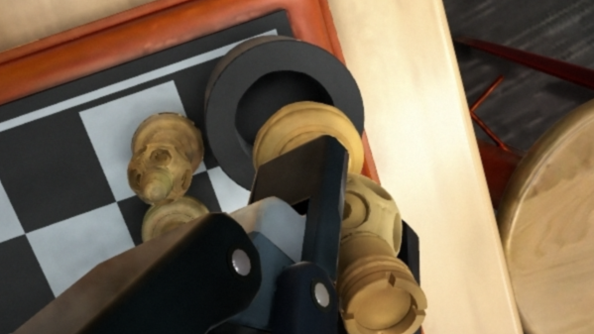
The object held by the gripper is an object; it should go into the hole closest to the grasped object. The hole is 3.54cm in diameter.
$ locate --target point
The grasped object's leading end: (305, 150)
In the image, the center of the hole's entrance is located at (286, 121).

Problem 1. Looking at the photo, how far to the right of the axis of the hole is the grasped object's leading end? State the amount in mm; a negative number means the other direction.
1.1

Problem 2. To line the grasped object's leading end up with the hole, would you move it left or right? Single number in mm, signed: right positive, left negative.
-1.1

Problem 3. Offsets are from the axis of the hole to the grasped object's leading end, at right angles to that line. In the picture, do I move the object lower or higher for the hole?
Move it higher in the picture.

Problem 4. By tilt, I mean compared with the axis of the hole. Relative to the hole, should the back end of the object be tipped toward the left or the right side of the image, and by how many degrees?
Toward the left side, 2.6 degrees

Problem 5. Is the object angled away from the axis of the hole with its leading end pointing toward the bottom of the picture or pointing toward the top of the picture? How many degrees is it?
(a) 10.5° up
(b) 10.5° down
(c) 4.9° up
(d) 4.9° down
a

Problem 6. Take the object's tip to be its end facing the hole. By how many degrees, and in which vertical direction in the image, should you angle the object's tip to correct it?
10.5° down

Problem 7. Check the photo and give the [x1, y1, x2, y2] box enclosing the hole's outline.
[234, 70, 335, 171]

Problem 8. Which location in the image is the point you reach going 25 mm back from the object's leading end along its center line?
(324, 188)

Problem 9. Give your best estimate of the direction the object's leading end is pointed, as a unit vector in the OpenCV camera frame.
[-0.17, -0.41, 0.90]

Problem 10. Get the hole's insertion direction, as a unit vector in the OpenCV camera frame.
[-0.12, -0.24, 0.96]

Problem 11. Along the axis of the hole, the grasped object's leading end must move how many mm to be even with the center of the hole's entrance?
Can't tell exactly when looking along the axis: about 16 to 38 mm. A look from the side would settle it.

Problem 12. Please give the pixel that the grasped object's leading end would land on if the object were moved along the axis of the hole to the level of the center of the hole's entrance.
(289, 128)

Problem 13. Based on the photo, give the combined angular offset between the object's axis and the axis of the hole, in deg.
10.8
